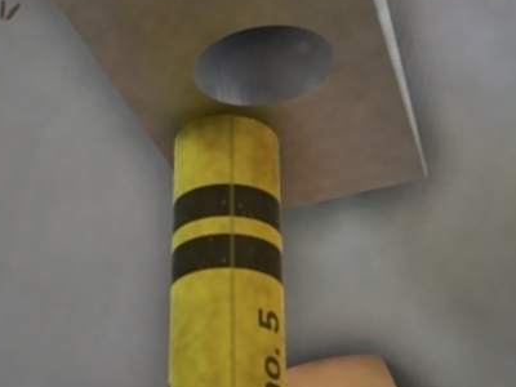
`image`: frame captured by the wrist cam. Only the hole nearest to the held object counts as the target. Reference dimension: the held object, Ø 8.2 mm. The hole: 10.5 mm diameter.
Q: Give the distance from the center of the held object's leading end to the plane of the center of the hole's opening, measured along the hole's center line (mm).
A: 0.5 mm

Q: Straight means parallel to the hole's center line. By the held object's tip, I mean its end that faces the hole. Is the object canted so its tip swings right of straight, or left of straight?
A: Right

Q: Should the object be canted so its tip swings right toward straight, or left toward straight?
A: Left

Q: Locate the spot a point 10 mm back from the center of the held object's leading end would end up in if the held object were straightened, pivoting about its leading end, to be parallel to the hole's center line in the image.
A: [241, 255]

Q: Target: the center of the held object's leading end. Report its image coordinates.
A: [226, 139]

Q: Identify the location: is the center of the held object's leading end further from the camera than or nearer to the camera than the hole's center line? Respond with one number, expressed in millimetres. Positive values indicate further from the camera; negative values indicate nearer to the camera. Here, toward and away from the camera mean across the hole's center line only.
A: 8.8

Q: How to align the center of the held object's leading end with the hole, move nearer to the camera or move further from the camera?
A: nearer

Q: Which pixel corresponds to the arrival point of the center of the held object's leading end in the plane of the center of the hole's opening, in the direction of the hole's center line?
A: [225, 134]

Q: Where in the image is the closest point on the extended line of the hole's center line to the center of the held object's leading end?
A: [265, 73]

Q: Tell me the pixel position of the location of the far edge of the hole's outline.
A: [268, 104]

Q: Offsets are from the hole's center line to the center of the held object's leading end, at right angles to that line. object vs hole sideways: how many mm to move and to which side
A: 3.6 mm, right

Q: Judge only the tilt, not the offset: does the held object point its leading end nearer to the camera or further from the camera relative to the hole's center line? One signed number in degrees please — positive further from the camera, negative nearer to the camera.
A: 1

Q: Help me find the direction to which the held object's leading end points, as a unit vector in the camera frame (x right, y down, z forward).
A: [0.00, -0.82, 0.57]

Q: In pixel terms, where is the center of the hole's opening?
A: [264, 67]

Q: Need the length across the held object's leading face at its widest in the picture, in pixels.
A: 103 px

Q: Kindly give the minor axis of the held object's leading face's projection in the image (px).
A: 52 px
